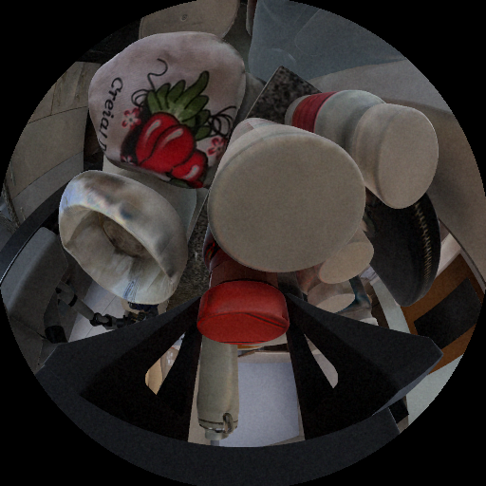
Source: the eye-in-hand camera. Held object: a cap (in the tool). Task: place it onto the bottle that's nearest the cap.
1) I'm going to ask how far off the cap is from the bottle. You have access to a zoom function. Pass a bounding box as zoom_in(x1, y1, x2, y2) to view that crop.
zoom_in(180, 230, 310, 360)
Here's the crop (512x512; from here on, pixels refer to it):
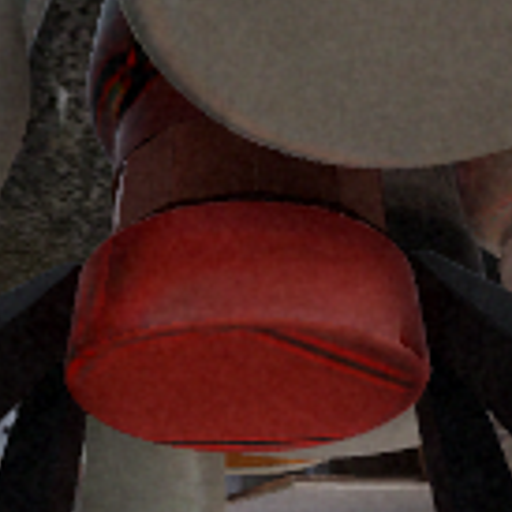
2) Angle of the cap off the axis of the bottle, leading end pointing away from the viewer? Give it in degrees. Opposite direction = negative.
4.5
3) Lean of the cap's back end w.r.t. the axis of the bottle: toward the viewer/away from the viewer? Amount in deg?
4.5° toward
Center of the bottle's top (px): (250, 271)
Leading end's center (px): (246, 299)
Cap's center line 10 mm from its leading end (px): (247, 362)
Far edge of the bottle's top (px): (251, 326)
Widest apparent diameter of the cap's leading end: 332 px
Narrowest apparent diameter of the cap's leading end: 171 px
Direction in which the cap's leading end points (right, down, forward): [-0.01, -0.63, 0.78]
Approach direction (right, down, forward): [-0.01, -0.68, 0.73]
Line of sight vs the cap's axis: 59.8°
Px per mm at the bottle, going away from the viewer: 3.2
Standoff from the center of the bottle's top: 4.6 mm
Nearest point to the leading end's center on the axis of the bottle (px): (251, 299)
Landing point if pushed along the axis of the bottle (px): (246, 271)
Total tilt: 4.5°
